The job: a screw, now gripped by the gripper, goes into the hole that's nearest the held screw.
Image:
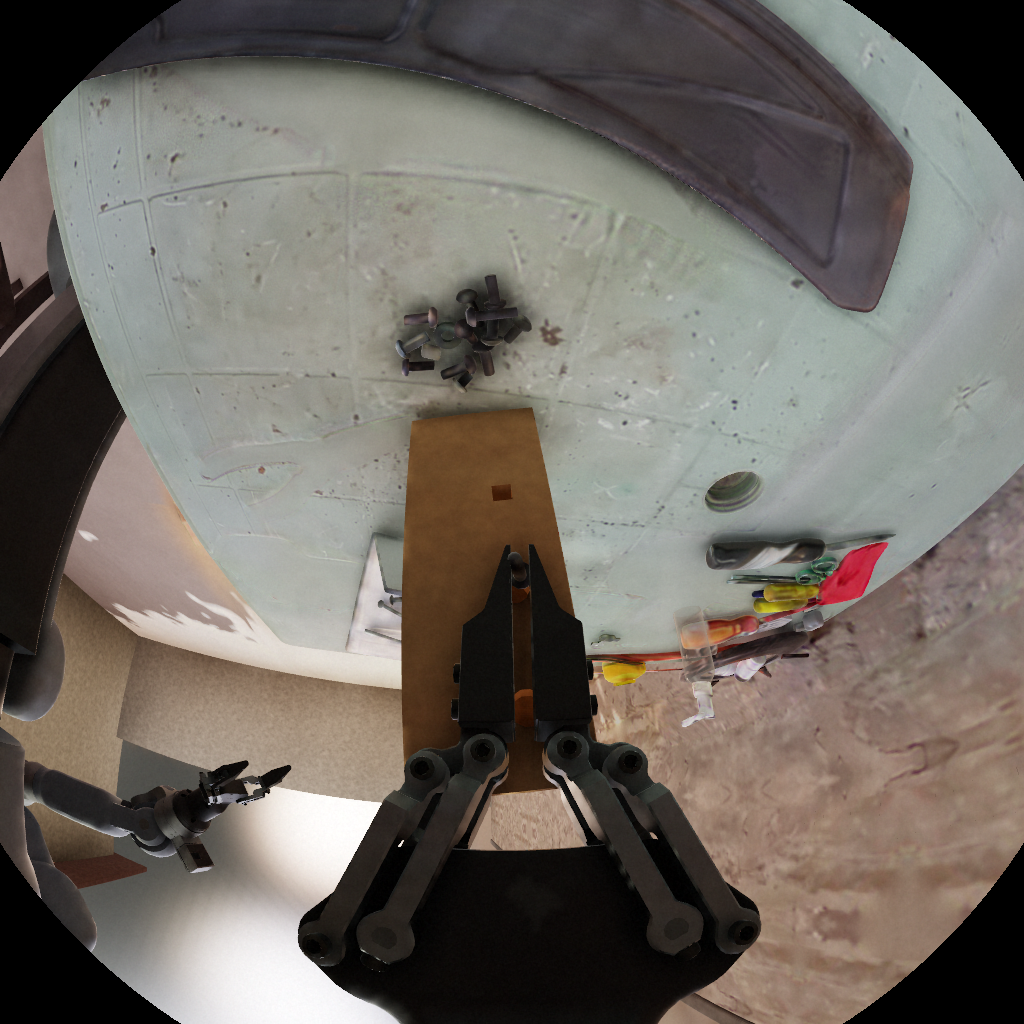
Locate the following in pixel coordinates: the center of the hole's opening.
(513, 587)
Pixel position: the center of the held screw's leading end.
(520, 576)
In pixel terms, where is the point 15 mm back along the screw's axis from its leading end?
(519, 564)
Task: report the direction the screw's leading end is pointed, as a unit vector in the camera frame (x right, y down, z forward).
[0.04, 0.39, 0.92]
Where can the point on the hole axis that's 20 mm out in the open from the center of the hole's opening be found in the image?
(510, 559)
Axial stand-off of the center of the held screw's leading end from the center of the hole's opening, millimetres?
4 mm
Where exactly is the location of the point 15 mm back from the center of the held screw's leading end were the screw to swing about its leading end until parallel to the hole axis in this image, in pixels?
(519, 554)
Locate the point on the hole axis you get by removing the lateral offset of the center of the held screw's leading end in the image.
(512, 582)
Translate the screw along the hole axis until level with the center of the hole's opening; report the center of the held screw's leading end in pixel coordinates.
(520, 581)
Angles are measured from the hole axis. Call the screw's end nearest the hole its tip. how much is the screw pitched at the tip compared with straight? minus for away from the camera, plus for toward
-13.0°
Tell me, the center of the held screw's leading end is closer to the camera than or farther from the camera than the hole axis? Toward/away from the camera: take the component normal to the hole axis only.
Farther
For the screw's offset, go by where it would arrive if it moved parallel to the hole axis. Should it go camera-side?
Yes.
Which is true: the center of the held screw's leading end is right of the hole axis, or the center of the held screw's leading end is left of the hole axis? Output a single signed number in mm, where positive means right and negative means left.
+3
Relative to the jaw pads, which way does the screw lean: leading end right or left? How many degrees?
Right, 1.3 deg
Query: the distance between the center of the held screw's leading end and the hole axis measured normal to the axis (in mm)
3 mm
